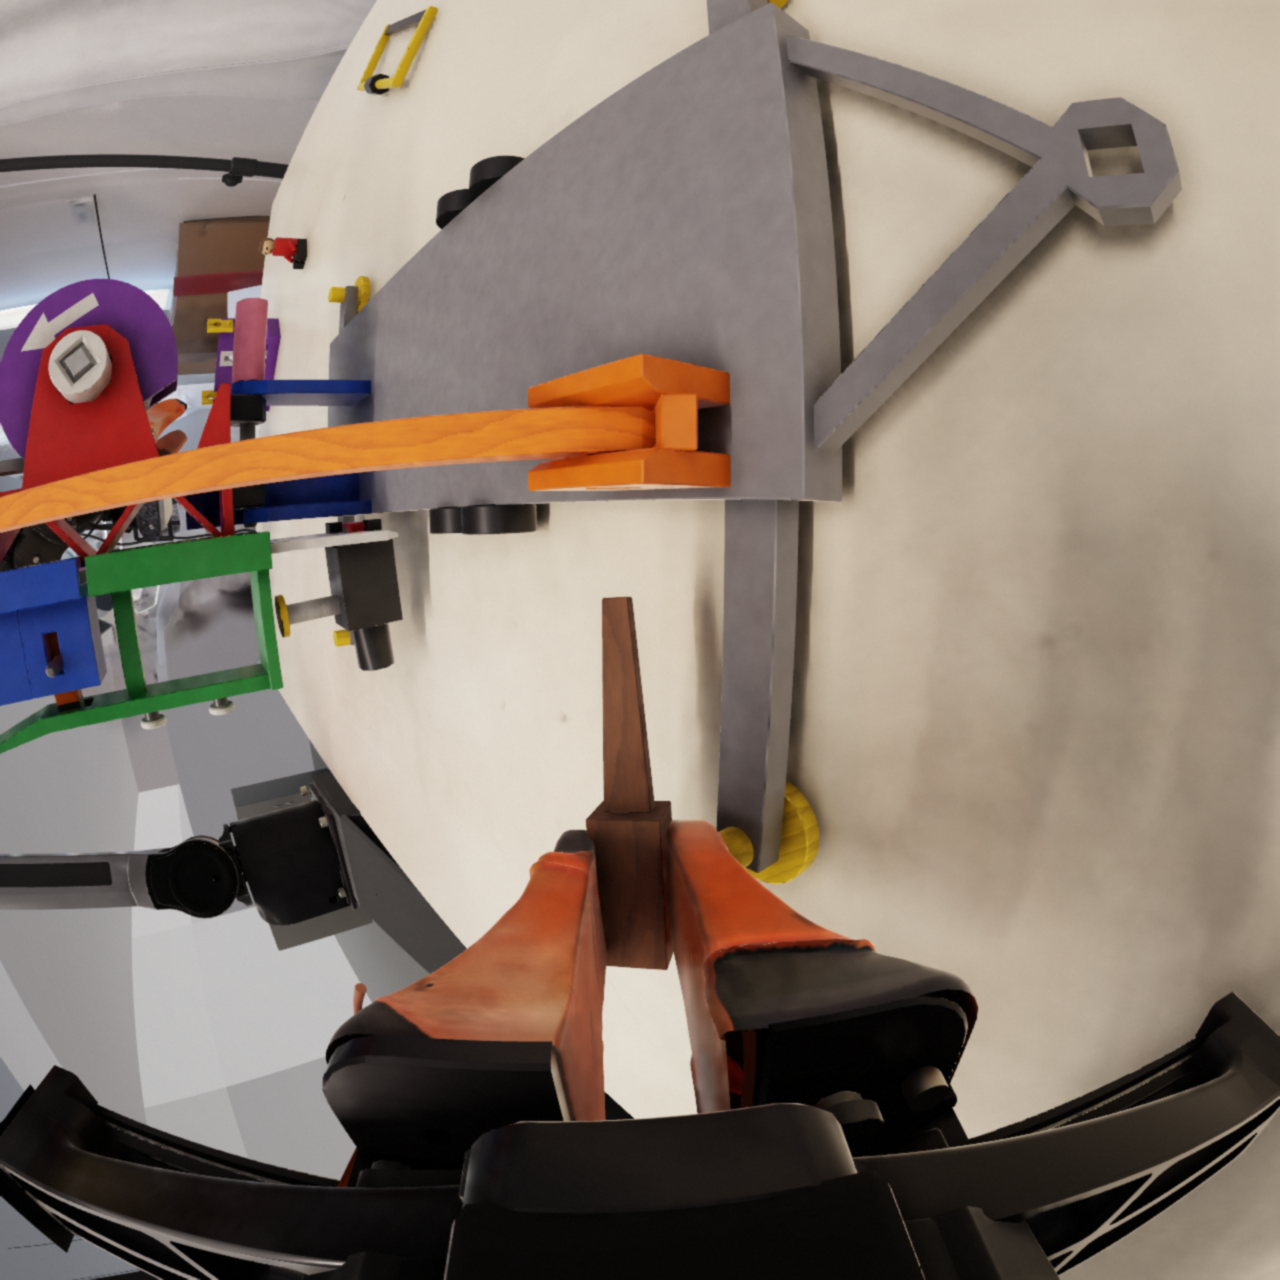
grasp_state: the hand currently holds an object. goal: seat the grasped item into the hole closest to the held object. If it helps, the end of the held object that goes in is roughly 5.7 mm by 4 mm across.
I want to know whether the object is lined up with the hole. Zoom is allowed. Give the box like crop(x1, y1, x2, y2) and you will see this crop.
crop(400, 400, 820, 820)
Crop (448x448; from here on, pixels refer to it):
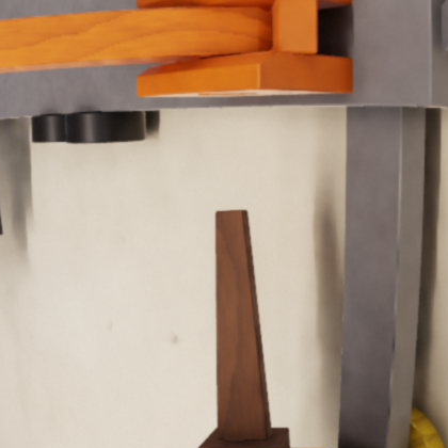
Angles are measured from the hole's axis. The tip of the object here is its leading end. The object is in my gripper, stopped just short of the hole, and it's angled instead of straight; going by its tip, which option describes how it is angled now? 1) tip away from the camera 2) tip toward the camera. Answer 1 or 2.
1
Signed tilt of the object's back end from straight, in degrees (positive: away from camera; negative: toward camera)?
-10°
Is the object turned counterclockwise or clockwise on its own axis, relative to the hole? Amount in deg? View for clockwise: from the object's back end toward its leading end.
counterclockwise, 15°
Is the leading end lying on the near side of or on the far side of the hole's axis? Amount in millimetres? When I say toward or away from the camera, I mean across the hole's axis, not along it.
Unclear from this view: probably between 20.0 mm to the near side and 4.0 mm to the far side. A closer look or another angle would help.
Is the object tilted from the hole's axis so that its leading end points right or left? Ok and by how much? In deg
left, 1°
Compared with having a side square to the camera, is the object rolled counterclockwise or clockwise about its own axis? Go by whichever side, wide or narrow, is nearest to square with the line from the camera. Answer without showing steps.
counterclockwise
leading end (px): [231, 210]
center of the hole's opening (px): [226, 93]
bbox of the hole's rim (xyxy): [200, 92, 254, 94]
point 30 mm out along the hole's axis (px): [232, 268]
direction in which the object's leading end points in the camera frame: [-0.05, -1.00, -0.04]
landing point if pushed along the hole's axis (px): [228, 93]
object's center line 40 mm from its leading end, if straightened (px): [239, 423]
